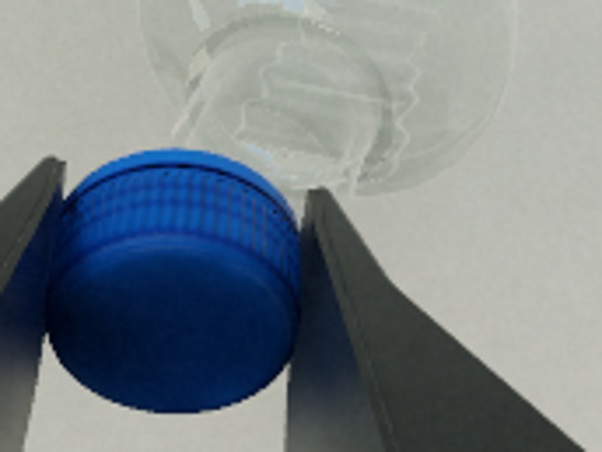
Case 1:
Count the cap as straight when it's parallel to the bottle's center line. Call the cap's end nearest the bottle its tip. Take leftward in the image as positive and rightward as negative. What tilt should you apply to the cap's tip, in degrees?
-16°
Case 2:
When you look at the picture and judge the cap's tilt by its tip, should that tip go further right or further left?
The tip should go further right.
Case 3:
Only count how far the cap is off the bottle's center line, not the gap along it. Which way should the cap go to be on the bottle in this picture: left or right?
right
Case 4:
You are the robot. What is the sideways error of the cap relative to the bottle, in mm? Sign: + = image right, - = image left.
-5.4 mm
